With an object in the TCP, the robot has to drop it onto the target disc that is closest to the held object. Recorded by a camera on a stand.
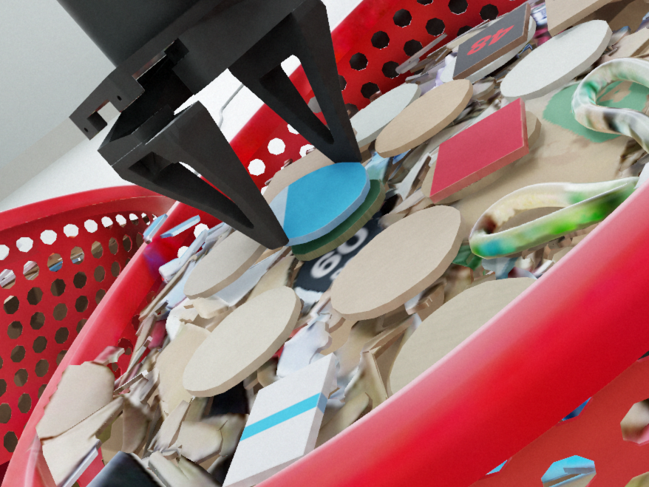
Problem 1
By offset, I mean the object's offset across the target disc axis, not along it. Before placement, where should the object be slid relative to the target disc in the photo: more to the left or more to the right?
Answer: It should be slid more to the right.
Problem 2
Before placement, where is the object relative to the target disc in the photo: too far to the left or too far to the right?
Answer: It's too far to the left.
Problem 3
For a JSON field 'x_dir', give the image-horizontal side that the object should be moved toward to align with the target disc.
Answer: right
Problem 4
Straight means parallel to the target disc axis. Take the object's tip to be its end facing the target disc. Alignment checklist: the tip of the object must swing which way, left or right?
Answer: right
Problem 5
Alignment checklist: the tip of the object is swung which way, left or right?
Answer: left
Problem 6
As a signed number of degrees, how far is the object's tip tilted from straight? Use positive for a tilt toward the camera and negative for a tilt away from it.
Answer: -10.2°
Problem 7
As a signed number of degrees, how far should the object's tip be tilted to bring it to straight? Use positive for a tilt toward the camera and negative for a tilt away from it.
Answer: +10.2°
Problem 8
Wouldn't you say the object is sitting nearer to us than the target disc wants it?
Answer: No
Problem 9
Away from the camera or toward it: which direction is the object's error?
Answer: Away from the camera.
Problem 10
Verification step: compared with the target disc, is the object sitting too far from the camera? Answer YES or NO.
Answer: YES
